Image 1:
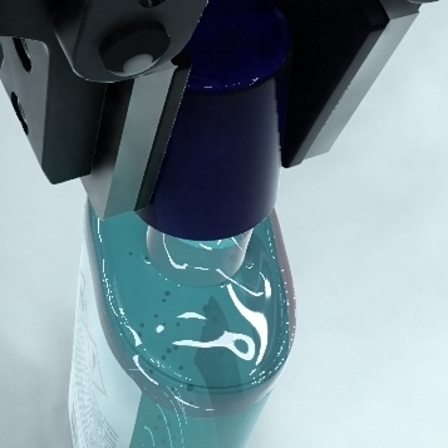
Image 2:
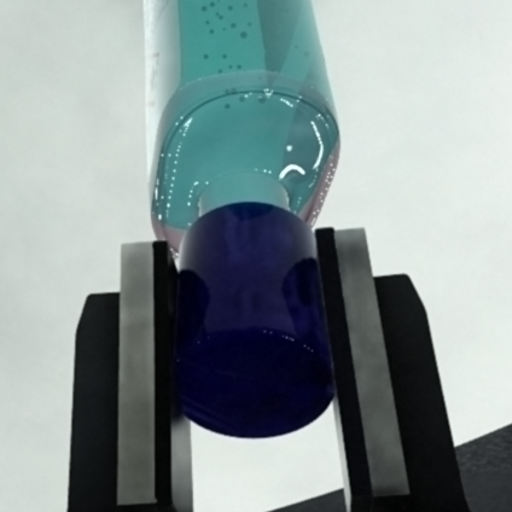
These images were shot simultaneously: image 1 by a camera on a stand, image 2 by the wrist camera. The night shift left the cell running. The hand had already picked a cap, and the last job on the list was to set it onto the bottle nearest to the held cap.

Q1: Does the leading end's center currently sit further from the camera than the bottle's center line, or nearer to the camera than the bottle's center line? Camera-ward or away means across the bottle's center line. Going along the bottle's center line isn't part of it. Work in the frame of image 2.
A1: Nearer

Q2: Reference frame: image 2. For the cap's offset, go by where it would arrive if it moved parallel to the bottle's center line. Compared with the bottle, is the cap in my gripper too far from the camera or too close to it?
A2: It's too close to the camera.

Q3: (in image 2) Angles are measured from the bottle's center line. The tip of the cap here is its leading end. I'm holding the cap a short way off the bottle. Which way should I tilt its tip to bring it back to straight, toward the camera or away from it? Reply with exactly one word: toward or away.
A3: toward

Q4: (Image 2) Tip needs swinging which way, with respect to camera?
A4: Toward the camera.

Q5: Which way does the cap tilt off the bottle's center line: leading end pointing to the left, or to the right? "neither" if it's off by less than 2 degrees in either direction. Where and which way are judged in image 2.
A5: Right

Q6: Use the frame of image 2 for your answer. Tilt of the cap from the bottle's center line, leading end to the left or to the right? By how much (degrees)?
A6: Right, 3 degrees
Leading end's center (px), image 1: [202, 185]
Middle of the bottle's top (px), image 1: [196, 244]
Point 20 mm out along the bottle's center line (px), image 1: [215, 166]
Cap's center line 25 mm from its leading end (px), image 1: [201, 42]
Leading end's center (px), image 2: [249, 254]
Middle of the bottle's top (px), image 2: [242, 202]
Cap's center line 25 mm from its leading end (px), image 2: [251, 378]
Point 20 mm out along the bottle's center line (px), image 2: [253, 302]
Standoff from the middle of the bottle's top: 12 mm
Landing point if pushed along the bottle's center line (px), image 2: [242, 194]
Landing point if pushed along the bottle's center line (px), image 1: [191, 232]

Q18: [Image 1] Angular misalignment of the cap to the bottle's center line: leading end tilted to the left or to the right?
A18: Right

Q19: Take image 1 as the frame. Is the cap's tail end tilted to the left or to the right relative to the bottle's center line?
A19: Left
